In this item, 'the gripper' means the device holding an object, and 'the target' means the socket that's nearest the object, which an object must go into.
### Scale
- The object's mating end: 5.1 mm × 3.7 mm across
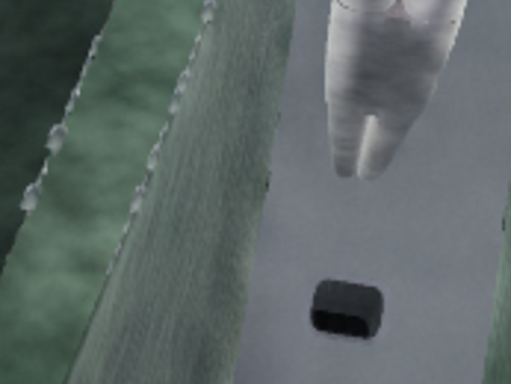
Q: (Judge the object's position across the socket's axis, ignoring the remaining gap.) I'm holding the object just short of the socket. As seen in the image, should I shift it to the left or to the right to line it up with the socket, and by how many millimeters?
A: To the right, 2 mm

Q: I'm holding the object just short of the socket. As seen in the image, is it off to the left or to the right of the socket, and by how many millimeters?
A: To the left, 2 mm

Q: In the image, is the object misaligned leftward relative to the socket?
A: Yes

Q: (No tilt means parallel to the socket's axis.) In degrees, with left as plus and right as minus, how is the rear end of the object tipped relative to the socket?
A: +2°

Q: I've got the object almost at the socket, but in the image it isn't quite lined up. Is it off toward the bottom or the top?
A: top

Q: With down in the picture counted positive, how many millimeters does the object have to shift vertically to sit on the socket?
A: 4 mm

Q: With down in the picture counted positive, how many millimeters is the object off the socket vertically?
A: -4 mm
